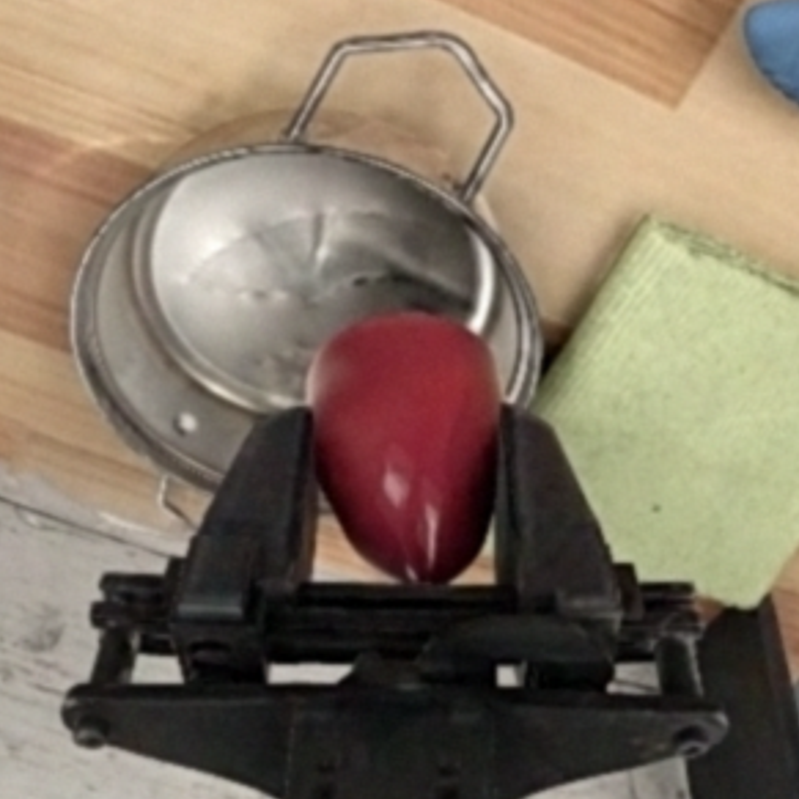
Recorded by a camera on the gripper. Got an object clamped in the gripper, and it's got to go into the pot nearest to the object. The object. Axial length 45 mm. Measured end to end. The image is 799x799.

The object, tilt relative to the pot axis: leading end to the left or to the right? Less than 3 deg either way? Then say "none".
none
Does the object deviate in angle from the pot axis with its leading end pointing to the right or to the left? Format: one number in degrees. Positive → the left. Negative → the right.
1
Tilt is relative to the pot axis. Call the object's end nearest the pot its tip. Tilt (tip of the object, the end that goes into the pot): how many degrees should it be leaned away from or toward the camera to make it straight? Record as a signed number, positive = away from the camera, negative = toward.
4°
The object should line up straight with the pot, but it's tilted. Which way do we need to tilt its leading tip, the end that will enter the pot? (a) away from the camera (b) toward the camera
a
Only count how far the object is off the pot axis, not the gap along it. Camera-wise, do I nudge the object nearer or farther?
nearer
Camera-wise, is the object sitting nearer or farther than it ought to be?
farther
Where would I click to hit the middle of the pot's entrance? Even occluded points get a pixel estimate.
(303, 358)
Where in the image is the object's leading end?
(405, 388)
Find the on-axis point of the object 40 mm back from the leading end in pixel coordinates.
(403, 548)
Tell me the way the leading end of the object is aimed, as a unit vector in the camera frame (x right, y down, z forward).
[0.05, -0.67, 0.74]
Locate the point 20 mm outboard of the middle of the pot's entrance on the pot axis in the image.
(293, 425)
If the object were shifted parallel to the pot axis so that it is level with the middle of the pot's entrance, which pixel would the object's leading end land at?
(405, 380)
